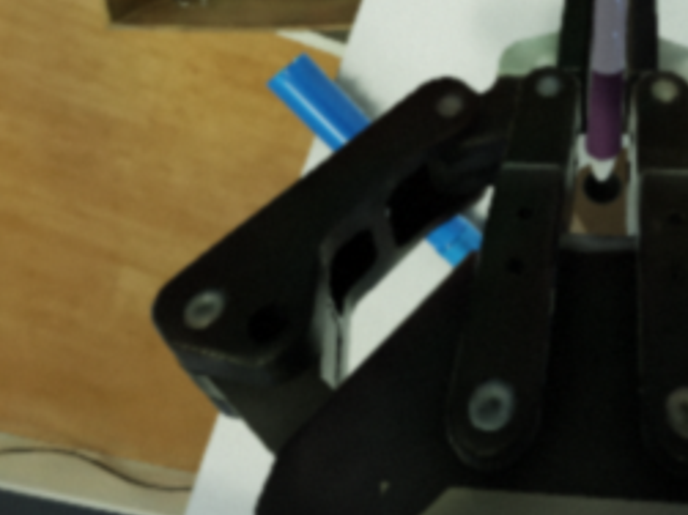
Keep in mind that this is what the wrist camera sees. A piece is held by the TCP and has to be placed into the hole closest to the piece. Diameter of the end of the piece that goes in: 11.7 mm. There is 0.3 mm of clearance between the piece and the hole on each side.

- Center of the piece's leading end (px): (601, 175)
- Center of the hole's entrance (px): (602, 186)
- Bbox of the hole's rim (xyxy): [584, 170, 620, 202]
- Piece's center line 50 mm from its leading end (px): (607, 68)
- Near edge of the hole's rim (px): (601, 202)
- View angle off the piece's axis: 35 degrees
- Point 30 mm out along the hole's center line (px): (604, 134)
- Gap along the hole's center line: 1.51 cm
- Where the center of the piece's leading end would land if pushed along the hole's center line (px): (600, 200)
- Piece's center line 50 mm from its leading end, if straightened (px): (605, 73)
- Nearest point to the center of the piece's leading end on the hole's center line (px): (603, 161)
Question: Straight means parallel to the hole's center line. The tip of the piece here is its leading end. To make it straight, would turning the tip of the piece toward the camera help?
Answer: No
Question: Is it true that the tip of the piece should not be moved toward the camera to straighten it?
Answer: Yes
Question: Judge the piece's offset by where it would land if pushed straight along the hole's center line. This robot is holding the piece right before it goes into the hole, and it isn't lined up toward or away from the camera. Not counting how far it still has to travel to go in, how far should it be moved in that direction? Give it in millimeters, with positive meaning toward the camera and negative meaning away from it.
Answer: -5.2 mm
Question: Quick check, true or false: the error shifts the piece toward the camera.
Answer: True
